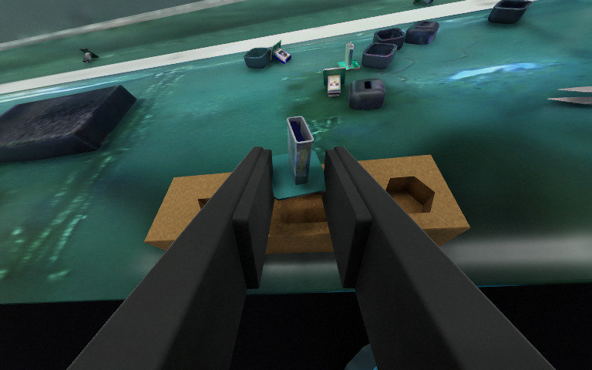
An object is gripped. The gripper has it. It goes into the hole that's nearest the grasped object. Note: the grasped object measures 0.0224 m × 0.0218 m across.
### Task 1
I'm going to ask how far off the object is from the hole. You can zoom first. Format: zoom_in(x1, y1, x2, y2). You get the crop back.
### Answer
zoom_in(210, 110, 390, 290)
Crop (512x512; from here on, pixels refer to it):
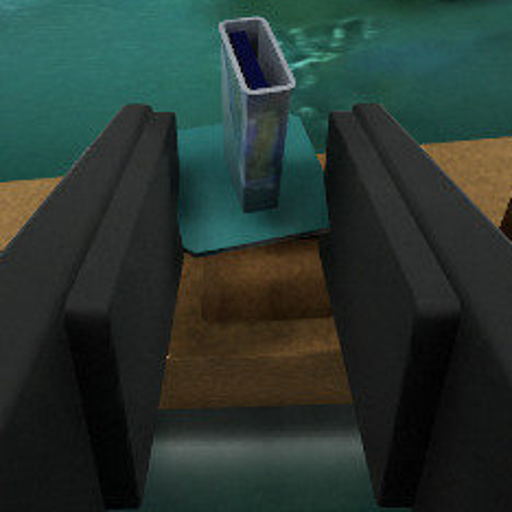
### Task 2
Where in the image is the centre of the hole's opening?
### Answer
(267, 258)
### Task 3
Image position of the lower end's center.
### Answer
(246, 187)
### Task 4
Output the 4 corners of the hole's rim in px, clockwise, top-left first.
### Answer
(207, 209), (326, 199), (338, 317), (200, 324)
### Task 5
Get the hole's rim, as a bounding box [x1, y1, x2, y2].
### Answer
[200, 199, 338, 324]
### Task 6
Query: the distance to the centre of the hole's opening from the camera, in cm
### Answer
9.5 cm
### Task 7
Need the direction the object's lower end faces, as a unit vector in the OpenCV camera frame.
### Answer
[-0.02, 0.61, 0.79]
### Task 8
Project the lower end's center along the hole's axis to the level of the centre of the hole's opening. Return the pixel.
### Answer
(263, 260)
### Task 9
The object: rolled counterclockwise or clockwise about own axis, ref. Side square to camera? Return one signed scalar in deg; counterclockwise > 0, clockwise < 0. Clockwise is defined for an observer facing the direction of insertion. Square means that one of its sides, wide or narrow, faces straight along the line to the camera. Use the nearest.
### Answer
16.0
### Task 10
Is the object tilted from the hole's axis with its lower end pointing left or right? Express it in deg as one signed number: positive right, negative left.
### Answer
-10.1
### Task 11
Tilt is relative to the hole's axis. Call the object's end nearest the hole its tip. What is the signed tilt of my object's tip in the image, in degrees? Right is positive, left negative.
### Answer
-10.1°
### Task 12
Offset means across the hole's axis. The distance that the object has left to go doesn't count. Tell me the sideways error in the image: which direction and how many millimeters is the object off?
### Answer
Left, 0.6 mm
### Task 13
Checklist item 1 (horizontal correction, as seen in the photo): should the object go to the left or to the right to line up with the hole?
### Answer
Right
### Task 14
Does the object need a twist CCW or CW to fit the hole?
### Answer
It needs a 14.6° twist CW.
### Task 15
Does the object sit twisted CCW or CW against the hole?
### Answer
It sits twisted 14.6° CCW.
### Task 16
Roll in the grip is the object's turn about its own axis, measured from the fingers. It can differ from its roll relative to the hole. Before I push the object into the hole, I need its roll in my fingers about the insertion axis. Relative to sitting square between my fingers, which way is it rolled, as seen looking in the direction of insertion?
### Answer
Counterclockwise
